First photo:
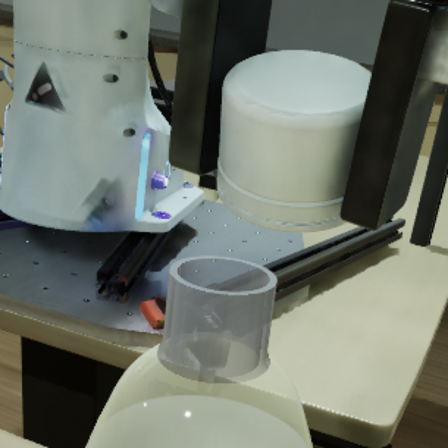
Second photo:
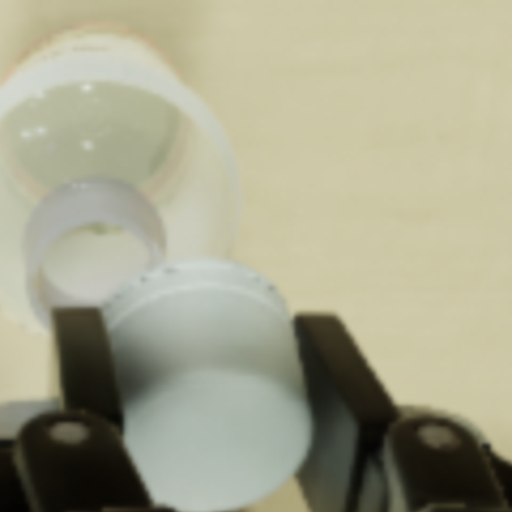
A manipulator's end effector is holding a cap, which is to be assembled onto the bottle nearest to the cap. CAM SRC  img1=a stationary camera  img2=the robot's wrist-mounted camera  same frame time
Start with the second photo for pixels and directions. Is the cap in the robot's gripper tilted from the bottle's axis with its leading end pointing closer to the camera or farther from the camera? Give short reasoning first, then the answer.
If it were straight, the cap would be seen about 20° from end-on
It's seen about 41° from end-on
Its back end leans 41 - 20 = 21° farther from the camera, so its leading end points closer to the camera
Answer: closer

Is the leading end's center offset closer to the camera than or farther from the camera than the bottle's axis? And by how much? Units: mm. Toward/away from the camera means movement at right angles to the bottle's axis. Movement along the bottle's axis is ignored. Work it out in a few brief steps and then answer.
The second photo: leading end at [189, 336], bottle at [97, 283]
The first photo: leading end at [293, 189], bottle at [224, 273]
Let g be the gap along the axis, d the offset away from the second photo's camera, and s the offset to the right in the second photo
s ≈ 13.7 mm
In the second photo it looks 8.5 mm out along the axis: 0.29 g + 0.95 d - 0.12 s = 8.5
In the first photo it looks 19.0 mm out along the axis: 0.94 g - 0.34 d - 0.09 s = 19.0
Solving: g = 22.9 mm, d = 3.7 mm
Answer: farther, 3.7 mm
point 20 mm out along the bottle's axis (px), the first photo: [234, 187]
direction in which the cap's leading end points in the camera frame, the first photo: [-0.04, 0.70, 0.71]
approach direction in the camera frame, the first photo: [-0.14, 0.90, 0.42]
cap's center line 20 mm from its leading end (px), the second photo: [205, 428]
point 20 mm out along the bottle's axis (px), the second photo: [98, 320]
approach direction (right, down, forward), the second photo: [0.04, -0.31, 0.95]
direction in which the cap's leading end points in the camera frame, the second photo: [-0.02, -0.62, 0.78]
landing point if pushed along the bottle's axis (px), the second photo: [178, 291]
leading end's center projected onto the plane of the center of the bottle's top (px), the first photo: [278, 291]
